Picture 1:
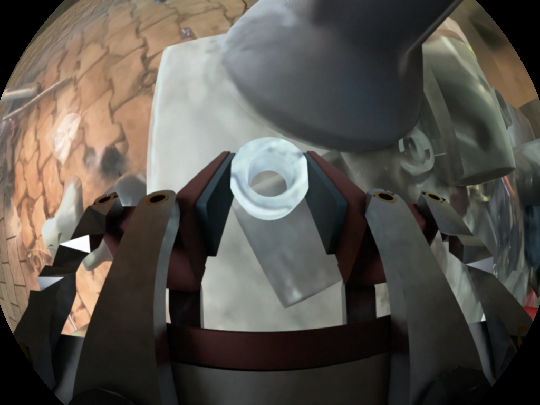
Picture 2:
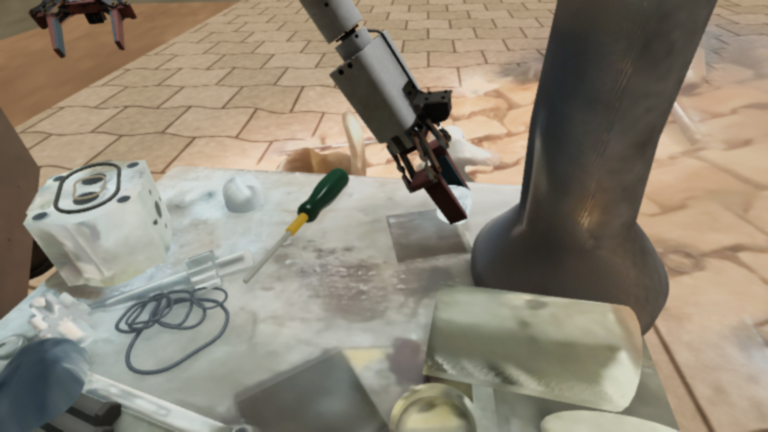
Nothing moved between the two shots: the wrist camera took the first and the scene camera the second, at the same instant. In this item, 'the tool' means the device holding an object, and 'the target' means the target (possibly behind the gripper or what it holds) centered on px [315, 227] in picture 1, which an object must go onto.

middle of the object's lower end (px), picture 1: (268, 188)
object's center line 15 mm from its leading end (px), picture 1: (269, 180)
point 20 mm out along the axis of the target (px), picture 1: (324, 228)
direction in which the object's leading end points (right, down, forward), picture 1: [-0.02, 0.17, 0.98]
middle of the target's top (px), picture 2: (427, 233)
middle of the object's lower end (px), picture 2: (452, 213)
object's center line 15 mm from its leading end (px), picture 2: (454, 203)
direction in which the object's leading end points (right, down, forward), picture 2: [-0.03, 0.79, 0.62]
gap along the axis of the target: 10 mm
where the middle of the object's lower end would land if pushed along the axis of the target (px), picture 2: (452, 220)
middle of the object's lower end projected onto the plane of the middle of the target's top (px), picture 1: (268, 190)

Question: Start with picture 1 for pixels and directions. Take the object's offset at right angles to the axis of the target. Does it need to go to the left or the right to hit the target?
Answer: right

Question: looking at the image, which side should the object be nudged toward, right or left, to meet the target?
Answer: right

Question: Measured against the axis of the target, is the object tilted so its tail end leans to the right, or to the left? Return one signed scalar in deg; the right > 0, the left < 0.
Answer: -1

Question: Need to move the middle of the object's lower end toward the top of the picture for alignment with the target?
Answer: no

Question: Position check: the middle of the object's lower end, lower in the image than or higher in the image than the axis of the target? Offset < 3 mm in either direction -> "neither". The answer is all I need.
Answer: higher

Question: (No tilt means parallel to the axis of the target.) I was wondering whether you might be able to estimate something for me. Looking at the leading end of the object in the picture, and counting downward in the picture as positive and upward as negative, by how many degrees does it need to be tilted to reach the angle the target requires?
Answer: -4°

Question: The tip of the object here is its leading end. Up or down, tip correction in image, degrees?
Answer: Up 4°
